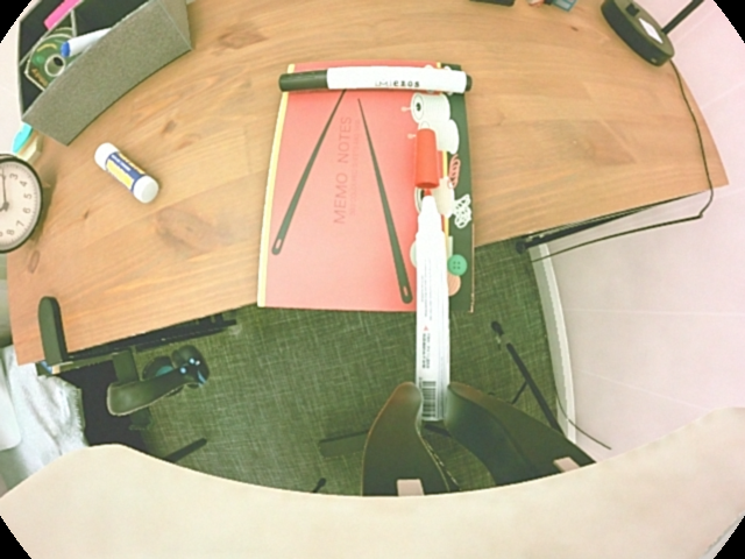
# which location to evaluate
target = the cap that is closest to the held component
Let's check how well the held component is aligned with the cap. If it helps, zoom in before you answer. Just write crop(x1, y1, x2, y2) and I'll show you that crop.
crop(380, 120, 500, 240)
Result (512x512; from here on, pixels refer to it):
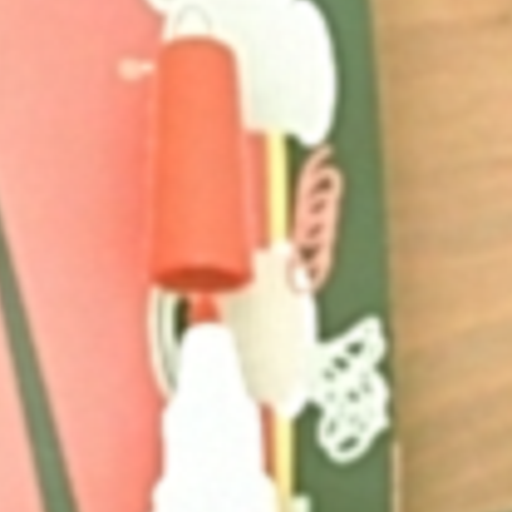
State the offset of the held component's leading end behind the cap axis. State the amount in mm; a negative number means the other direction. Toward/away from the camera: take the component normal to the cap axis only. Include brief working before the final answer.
Leading end at [204, 302], cap at [200, 279]
Gap along the axis ≈ 2.7 mm
Pushed straight in, it lands at [204, 283]
Its miss has a component of 4.4 px away from the viewer
Scale that way ≈ 2.36 px/mm
Offset = 4.4 / 2.36 = 1.9 mm
So: +1.9
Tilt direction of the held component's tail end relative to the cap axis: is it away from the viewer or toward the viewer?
toward
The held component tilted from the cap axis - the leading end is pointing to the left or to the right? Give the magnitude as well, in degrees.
3° left
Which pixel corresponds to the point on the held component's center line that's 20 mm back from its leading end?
[211, 429]
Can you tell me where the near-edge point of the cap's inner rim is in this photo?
[200, 264]
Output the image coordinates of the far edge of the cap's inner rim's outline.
[200, 293]
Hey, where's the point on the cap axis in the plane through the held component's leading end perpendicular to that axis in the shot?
[200, 297]
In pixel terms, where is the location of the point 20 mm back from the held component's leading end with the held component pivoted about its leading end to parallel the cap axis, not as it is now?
[204, 443]
